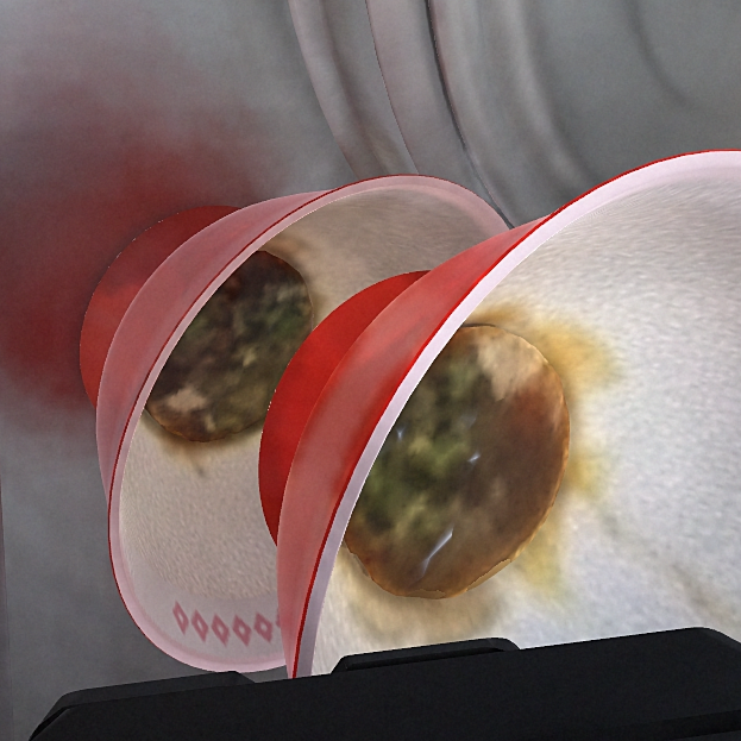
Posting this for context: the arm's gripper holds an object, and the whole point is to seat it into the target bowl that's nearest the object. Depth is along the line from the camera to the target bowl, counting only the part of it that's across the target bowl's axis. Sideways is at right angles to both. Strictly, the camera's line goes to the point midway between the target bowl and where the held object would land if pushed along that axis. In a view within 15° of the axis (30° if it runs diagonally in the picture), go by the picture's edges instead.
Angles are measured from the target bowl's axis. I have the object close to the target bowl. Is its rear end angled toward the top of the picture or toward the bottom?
Top
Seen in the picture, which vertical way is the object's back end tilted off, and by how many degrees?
Up, 2°
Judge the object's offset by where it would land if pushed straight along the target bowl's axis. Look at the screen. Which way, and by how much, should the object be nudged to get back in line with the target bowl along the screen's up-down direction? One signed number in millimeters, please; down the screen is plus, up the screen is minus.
+9.2 mm
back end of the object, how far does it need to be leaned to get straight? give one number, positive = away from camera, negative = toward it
+16°
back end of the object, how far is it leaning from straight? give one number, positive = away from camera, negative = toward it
-16°
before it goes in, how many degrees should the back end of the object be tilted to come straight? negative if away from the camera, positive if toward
-16°
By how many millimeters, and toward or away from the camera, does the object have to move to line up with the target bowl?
13.3 mm away from the camera.
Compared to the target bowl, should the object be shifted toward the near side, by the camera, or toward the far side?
Toward the far side, 13.3 mm.
